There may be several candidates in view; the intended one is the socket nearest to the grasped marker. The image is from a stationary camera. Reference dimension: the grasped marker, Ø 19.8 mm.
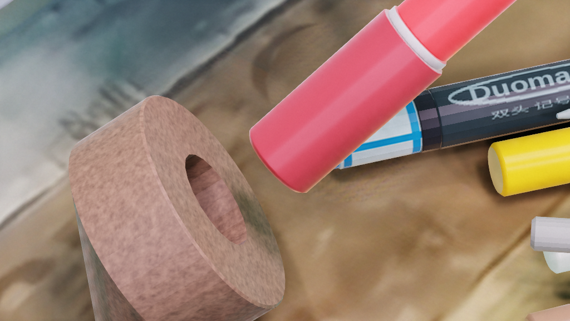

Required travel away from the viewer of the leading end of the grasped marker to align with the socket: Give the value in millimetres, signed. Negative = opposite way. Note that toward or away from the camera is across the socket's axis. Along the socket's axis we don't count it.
0
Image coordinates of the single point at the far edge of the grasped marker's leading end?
(285, 157)
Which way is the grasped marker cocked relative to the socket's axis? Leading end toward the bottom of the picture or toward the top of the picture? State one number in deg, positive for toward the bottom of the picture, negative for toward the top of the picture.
9
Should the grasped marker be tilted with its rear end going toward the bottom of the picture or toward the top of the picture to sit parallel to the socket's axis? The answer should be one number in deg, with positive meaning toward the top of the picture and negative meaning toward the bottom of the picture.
-9
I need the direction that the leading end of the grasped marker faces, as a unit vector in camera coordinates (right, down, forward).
[-0.73, 0.64, 0.26]
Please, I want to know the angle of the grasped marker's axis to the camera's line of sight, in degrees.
75°
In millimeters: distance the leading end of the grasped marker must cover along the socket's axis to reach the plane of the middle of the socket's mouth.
17 mm
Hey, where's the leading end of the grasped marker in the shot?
(275, 162)
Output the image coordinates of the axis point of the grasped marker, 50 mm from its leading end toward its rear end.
(435, 22)
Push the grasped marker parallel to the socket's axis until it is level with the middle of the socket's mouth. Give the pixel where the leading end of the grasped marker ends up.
(216, 199)
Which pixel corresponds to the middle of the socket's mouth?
(216, 199)
